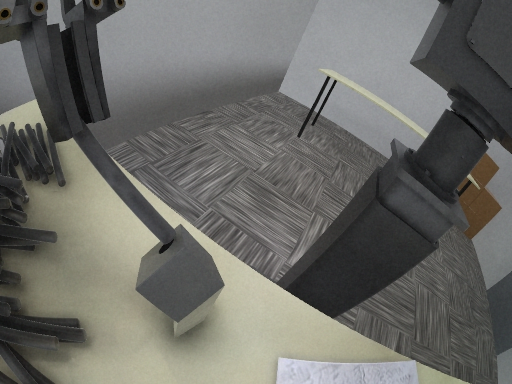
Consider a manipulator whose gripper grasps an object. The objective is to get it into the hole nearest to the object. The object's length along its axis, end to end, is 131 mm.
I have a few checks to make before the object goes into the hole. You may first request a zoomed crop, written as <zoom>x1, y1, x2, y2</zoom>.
<zoom>110, 180, 210, 280</zoom>
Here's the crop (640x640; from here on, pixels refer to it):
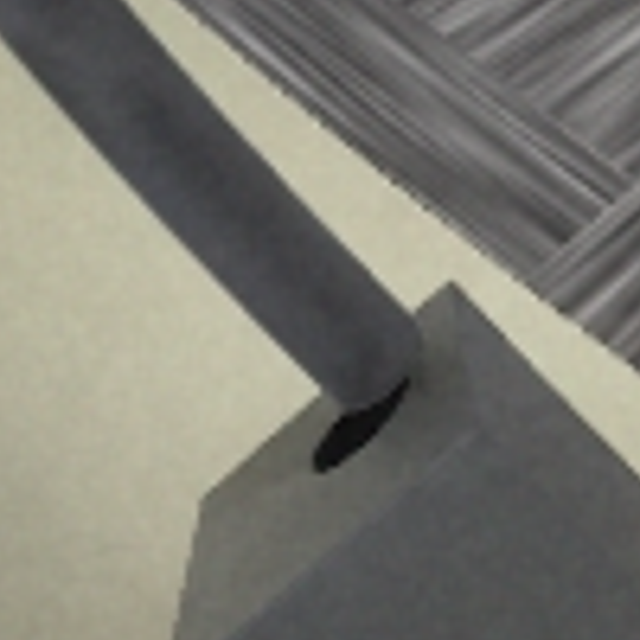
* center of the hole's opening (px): (359, 422)
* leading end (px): (392, 377)
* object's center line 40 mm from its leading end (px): (97, 60)
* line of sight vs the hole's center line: 74°
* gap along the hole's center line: 1.6 mm
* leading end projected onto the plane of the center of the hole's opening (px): (403, 388)
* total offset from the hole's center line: 5.9 mm
